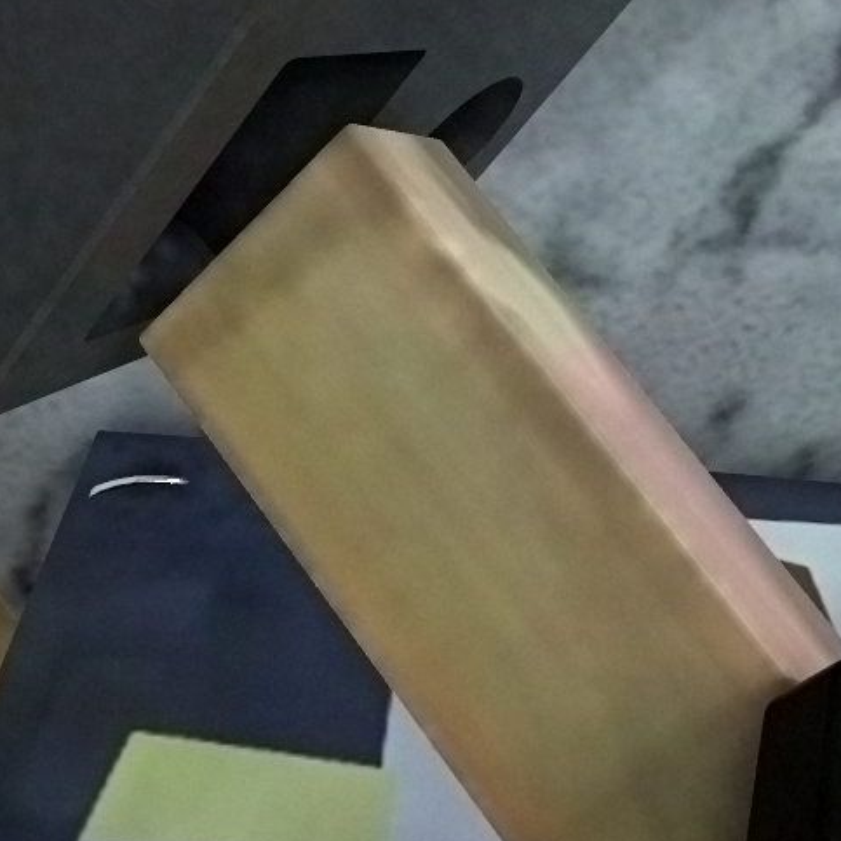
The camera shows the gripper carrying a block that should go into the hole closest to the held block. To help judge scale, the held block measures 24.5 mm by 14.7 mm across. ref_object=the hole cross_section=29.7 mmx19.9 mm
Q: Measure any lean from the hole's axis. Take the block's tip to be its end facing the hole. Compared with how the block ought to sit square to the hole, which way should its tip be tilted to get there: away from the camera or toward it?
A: Toward it
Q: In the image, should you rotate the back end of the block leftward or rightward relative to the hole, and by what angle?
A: Rightward, 6°
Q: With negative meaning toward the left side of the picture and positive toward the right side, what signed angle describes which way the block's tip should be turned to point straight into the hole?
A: -6°
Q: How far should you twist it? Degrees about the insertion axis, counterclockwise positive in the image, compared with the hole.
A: +8
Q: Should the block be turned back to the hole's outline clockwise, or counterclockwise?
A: counterclockwise
